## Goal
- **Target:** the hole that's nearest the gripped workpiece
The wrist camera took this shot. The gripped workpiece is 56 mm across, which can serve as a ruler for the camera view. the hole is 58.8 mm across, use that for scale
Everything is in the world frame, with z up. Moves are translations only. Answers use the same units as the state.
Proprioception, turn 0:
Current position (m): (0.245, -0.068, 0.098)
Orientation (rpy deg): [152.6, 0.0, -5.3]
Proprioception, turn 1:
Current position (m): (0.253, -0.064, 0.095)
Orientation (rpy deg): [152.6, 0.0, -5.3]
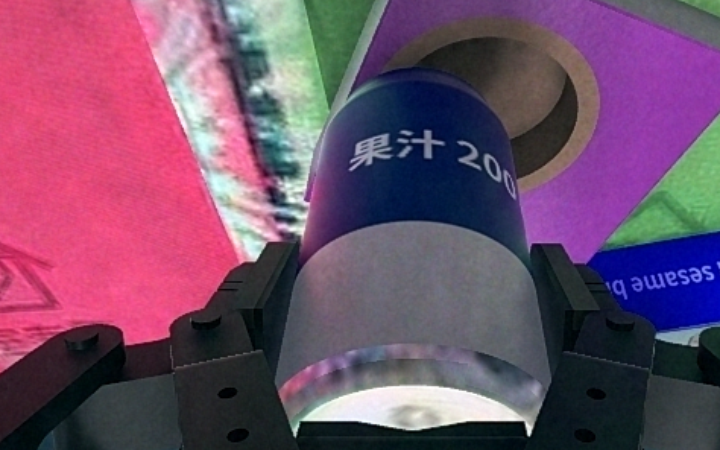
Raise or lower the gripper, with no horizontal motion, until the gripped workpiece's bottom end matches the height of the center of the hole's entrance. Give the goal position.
(0.253, -0.064, 0.089)

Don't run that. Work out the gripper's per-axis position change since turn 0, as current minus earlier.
(0.008, 0.004, -0.003)

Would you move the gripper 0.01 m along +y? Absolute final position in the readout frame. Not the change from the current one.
(0.253, -0.054, 0.095)
